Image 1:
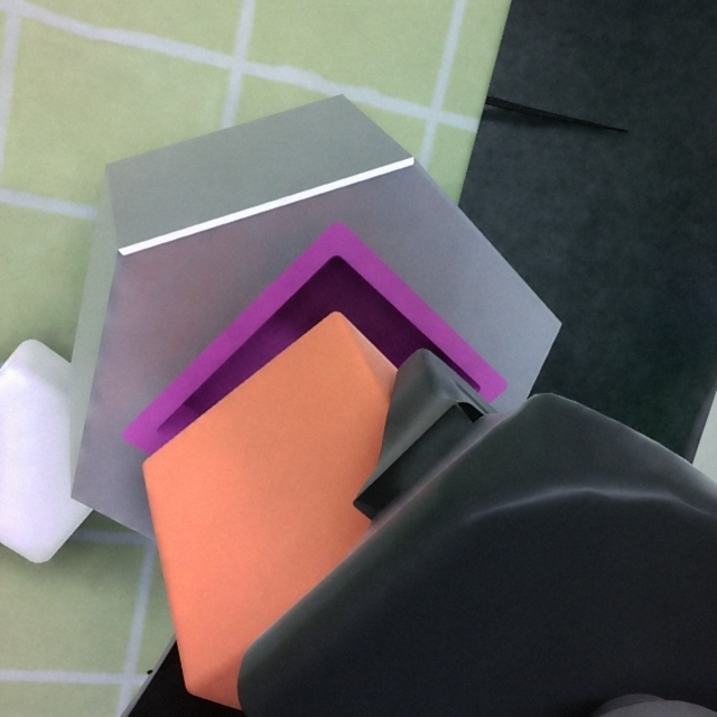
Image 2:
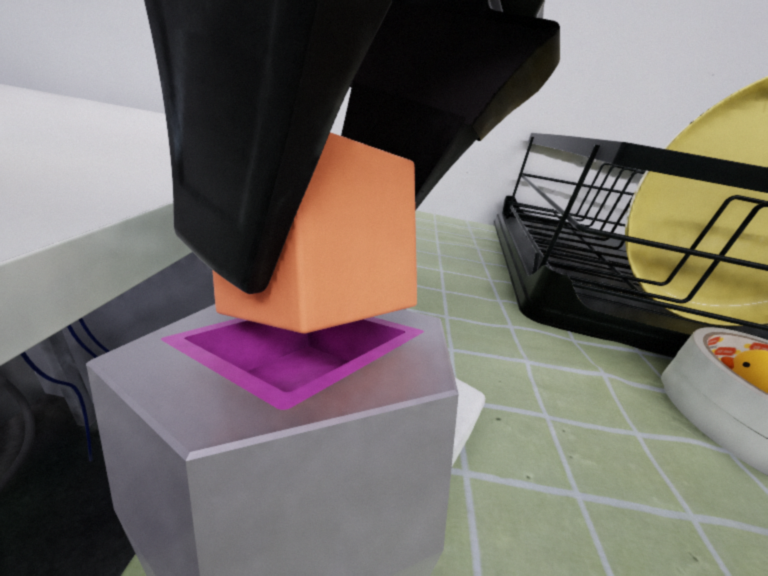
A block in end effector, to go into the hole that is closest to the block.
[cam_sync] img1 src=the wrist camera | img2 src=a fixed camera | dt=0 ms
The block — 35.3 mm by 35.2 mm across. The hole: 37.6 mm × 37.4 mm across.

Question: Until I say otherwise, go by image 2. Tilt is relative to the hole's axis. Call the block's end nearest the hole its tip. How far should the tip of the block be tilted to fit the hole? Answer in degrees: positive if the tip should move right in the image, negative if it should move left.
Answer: -2°

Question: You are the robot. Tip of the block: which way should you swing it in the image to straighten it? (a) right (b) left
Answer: b

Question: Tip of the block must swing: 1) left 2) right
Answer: 1

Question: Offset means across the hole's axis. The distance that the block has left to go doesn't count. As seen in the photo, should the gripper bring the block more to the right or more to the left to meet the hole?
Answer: It should bring it more to the left.

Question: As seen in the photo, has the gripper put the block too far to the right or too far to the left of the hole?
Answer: It has put it too far to the right.

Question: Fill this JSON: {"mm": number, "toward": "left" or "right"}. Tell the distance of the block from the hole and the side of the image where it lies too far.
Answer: {"mm": 4, "toward": "right"}

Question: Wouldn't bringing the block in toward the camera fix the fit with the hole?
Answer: Yes

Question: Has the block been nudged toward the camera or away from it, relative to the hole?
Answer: Away from it

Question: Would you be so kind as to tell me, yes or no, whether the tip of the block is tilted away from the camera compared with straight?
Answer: No
